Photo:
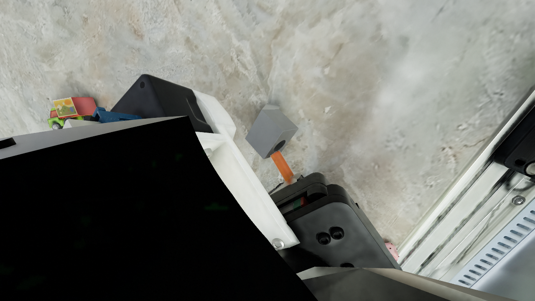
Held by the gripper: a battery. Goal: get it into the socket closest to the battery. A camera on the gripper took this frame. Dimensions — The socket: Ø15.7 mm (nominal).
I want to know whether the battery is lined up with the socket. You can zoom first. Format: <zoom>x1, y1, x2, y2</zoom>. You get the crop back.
<zoom>230, 110, 330, 210</zoom>
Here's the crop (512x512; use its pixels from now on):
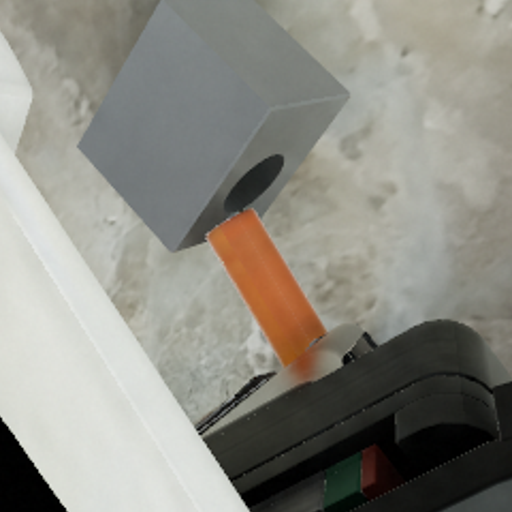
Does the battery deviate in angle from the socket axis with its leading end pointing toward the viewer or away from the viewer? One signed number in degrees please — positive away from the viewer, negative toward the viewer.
-14
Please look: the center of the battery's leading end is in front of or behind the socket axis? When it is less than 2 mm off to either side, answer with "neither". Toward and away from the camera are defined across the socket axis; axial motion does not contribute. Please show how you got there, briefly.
Leading end at [227, 220], socket at [253, 184]
Gap along the axis ≈ 4.1 mm
Pushed straight in, it lands at [213, 204]
Its miss has a component of 12.8 px toward the viewer
Scale that way ≈ 1.72 px/mm
Offset = 12.8 / 1.72 = 7.4 mm
Answer: In front
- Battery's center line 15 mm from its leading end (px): [269, 289]
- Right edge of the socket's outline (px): [283, 156]
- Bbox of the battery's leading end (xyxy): [203, 205, 251, 234]
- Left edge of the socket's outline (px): [224, 212]
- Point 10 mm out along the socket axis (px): [288, 220]
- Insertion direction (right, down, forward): [-0.64, -0.69, 0.34]
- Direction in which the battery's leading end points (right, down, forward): [-0.51, -0.85, 0.10]
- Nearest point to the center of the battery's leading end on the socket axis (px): [267, 198]
